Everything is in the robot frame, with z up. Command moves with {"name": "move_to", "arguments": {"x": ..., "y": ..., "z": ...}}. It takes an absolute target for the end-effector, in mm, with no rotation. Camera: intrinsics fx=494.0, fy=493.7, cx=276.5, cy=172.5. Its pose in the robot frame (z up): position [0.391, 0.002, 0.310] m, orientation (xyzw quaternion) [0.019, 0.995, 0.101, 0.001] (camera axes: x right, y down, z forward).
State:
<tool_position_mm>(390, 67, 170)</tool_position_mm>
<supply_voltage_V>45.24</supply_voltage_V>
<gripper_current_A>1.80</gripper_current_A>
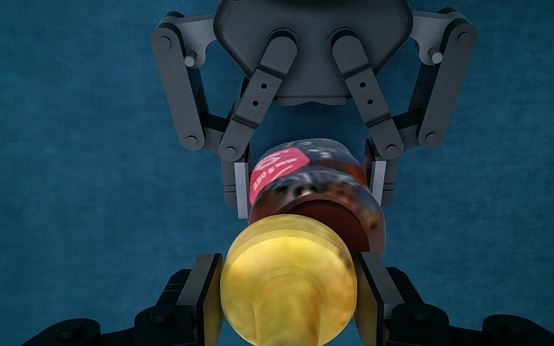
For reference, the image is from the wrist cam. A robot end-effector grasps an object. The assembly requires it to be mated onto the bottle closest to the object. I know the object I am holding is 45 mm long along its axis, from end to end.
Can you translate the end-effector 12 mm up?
{"name": "move_to", "arguments": {"x": 390, "y": 67, "z": 182}}
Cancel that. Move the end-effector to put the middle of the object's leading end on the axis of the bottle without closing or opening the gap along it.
{"name": "move_to", "arguments": {"x": 377, "y": 70, "z": 170}}
